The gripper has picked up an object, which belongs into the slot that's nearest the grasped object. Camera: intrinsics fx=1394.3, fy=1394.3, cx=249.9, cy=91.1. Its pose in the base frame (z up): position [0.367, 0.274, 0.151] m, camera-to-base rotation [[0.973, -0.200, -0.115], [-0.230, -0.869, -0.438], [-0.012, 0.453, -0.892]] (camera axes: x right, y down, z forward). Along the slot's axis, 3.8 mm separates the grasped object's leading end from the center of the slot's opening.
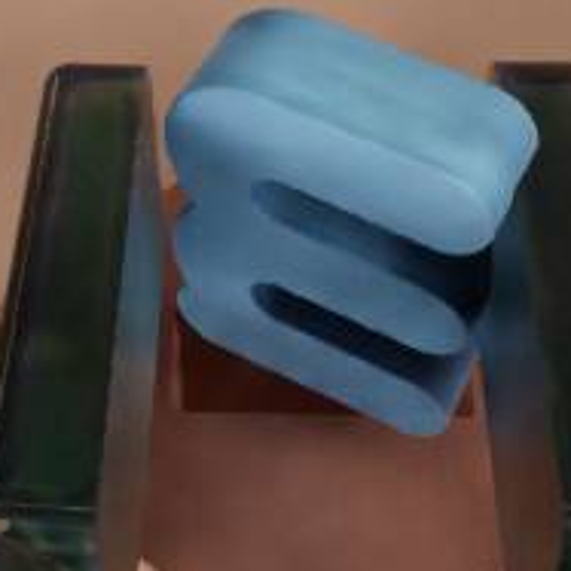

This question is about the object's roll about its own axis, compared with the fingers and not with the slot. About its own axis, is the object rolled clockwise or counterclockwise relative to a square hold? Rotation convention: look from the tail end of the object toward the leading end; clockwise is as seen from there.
clockwise

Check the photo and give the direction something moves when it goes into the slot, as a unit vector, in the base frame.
[-0.22, -0.87, -0.44]

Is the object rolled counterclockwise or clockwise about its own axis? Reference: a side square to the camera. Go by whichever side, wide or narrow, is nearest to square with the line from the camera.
clockwise

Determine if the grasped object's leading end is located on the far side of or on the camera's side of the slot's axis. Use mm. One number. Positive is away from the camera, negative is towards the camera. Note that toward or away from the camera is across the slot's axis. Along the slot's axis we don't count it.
-1

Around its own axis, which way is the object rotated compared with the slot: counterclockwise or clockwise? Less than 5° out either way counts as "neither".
clockwise

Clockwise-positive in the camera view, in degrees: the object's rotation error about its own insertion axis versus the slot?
27°

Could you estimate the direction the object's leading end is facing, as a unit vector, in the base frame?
[-0.22, -0.88, -0.43]

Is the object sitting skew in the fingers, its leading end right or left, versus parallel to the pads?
left

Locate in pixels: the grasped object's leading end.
(323, 348)

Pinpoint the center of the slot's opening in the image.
(320, 361)

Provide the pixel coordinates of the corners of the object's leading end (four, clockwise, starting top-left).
(233, 259), (460, 365), (421, 445), (187, 331)

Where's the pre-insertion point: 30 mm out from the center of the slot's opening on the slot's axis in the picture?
(341, 168)

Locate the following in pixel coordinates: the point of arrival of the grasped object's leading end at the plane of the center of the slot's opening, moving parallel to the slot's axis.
(321, 368)

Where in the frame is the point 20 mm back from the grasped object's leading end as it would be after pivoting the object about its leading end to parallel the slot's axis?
(336, 222)
